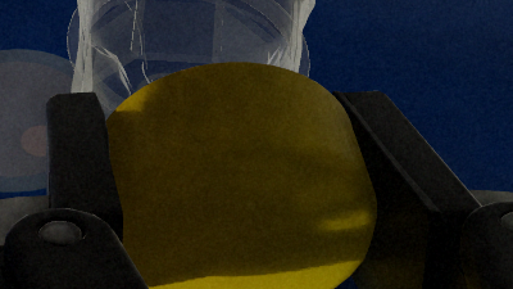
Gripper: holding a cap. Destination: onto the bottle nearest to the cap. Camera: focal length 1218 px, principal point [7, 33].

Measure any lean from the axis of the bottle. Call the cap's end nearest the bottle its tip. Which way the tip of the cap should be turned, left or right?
It should be turned to the right.

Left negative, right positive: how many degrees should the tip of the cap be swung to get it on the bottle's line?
11°

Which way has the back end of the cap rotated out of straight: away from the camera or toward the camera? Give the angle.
Toward the camera, 3°

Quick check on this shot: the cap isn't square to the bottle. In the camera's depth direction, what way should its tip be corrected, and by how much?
Toward the camera, 3°

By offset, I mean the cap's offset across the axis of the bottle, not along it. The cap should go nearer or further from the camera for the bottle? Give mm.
Further, 1 mm.
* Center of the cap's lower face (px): [221, 155]
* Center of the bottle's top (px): [173, 126]
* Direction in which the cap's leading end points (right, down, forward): [-0.03, -0.65, 0.76]
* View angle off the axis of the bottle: 48°
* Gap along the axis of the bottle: 5 mm
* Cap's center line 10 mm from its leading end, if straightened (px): [218, 213]
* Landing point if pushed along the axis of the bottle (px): [223, 125]
